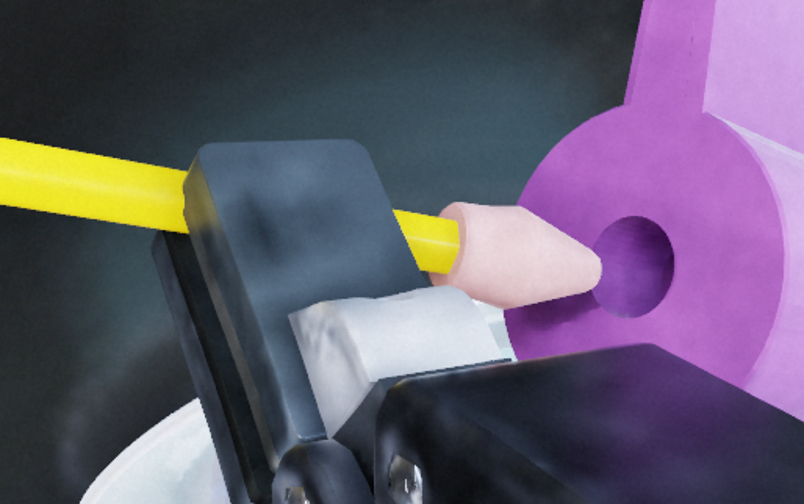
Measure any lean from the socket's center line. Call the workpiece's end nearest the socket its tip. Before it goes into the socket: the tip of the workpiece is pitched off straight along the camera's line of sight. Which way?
Toward the lens
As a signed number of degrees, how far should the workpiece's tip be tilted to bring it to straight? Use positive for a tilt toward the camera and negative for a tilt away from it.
-21°
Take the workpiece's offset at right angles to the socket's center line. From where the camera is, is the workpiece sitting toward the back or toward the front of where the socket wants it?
front
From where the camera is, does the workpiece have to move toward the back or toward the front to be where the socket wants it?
back
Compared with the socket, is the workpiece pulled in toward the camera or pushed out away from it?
Pulled in
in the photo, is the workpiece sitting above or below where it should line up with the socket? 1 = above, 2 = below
2
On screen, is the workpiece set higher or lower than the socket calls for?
lower
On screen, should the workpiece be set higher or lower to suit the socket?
higher
